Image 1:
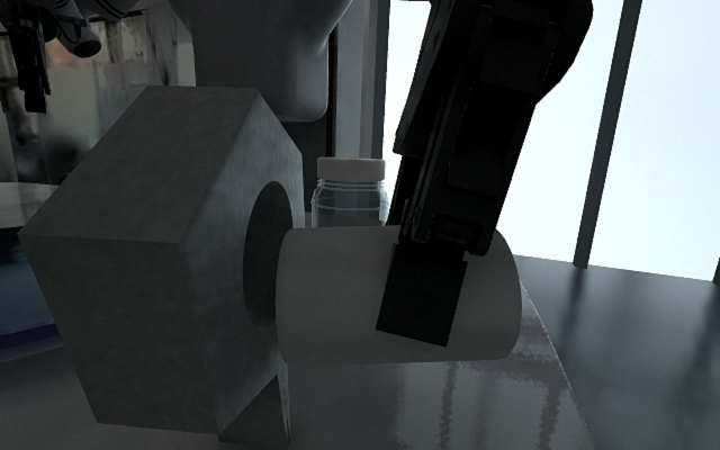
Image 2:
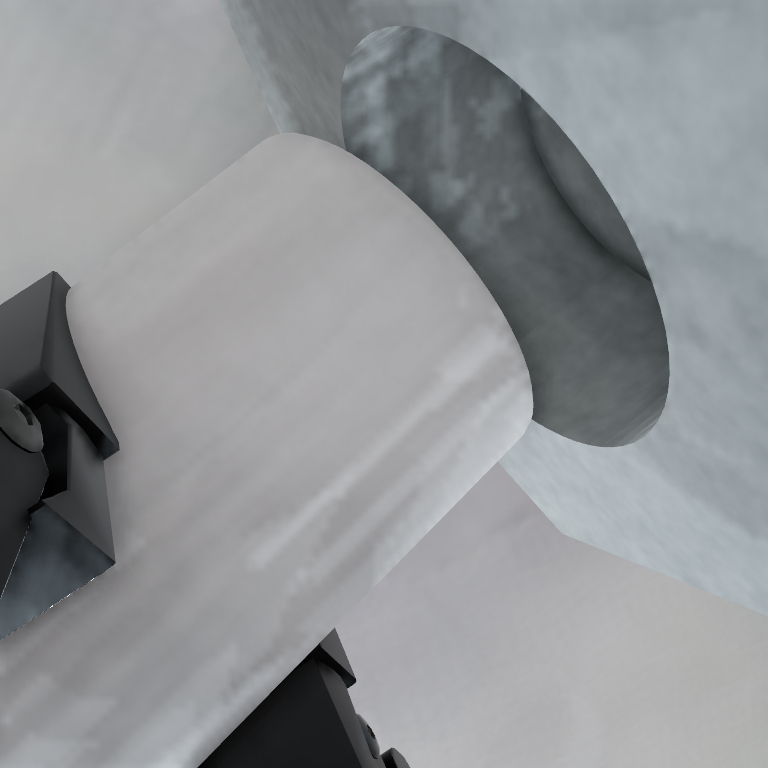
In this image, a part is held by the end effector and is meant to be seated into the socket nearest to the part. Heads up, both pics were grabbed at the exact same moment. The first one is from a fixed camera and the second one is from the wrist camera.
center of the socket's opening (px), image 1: (273, 254)
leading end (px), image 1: (290, 294)
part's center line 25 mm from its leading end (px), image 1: (371, 292)
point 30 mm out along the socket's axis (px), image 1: (375, 260)
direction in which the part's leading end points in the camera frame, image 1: [-1.00, 0.03, -0.02]
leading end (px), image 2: (393, 293)
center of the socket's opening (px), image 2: (480, 260)
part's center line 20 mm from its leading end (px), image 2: (253, 418)
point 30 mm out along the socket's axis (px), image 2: (205, 455)
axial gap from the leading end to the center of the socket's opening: 4.4 mm
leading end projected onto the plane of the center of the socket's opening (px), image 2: (425, 271)
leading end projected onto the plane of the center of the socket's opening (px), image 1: (276, 293)
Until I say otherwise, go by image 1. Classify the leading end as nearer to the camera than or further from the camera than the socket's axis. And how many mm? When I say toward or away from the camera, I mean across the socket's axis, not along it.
6.4 mm further
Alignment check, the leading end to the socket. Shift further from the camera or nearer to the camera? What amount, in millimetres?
6.4 mm nearer
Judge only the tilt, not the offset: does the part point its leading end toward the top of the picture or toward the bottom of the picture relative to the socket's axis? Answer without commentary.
down
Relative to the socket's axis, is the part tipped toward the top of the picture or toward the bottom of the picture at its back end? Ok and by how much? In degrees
5° up
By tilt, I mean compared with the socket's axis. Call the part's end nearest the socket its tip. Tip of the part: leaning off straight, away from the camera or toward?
Toward
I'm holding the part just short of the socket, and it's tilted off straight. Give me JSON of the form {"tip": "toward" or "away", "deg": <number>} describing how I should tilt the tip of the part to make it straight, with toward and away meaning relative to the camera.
{"tip": "away", "deg": 4}
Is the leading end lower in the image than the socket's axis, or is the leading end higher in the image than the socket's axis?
lower
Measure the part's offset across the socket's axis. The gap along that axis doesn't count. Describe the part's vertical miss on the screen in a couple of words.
Too far down
